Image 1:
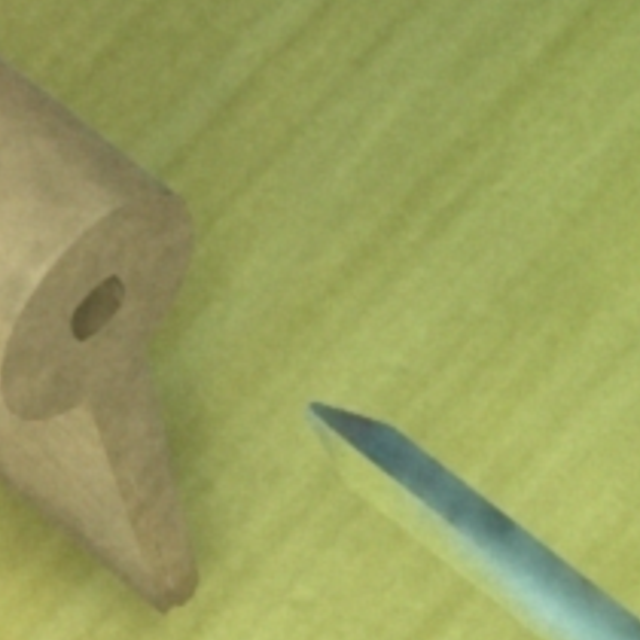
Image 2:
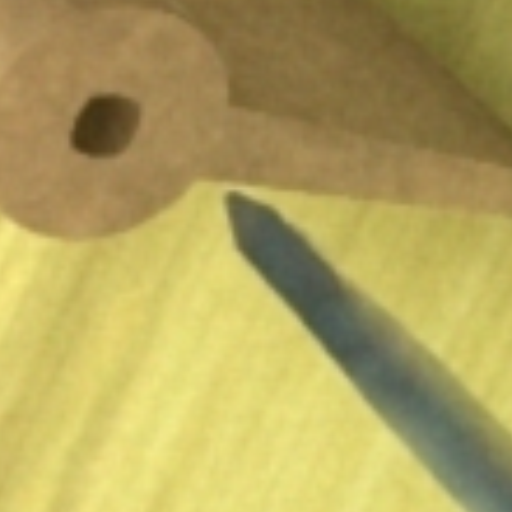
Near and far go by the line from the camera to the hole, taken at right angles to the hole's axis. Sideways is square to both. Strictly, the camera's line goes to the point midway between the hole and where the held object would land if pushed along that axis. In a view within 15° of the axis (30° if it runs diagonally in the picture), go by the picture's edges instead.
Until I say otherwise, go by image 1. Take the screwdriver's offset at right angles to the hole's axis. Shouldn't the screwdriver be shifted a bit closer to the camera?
Yes
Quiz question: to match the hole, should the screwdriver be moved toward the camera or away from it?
Toward it
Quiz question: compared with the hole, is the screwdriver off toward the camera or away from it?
Away from it
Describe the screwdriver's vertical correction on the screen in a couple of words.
Move it down
